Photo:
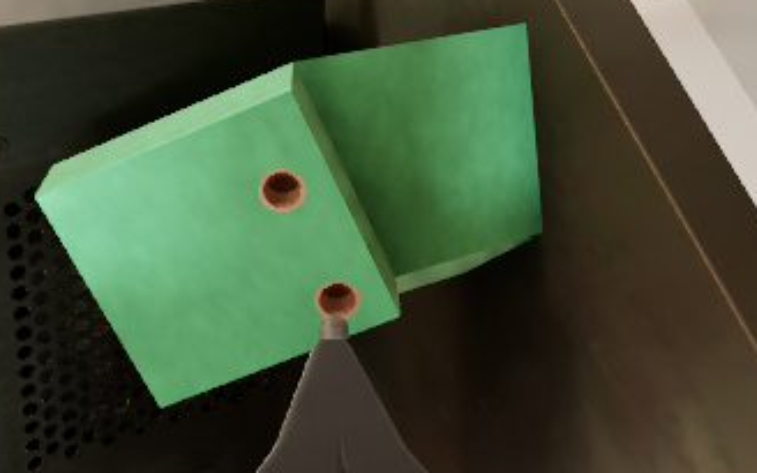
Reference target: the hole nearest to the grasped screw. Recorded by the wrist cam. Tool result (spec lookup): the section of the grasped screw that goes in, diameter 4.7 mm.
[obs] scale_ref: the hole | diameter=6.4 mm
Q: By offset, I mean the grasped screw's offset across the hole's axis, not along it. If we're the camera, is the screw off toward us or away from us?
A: toward us
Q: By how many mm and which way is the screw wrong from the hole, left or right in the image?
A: 0.8 mm left
